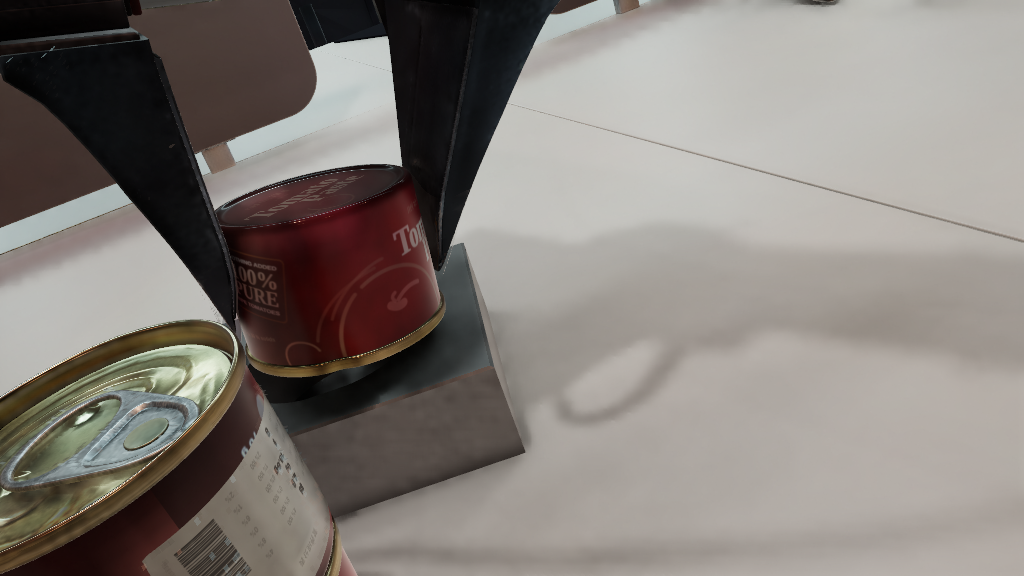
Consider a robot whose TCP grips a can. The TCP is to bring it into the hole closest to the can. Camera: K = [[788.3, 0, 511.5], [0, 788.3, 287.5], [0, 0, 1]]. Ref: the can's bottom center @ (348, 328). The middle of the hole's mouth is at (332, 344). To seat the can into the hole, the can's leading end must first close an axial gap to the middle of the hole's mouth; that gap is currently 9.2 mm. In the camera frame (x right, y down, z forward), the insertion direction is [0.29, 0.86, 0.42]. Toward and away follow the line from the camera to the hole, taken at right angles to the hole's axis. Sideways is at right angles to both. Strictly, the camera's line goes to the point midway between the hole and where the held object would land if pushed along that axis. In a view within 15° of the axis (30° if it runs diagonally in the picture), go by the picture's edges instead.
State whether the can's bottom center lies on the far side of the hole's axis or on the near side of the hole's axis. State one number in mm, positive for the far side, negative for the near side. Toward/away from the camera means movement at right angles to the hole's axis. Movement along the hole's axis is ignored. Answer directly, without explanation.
-14.9
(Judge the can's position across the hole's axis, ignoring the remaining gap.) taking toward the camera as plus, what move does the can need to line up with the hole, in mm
-14.9 mm
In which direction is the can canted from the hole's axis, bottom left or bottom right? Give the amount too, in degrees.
left, 8 deg
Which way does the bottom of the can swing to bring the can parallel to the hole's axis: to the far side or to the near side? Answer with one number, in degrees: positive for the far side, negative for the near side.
1
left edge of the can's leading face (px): (248, 359)
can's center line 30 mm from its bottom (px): (318, 224)
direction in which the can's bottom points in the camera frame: [0.18, 0.91, 0.37]
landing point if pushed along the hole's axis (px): (361, 355)
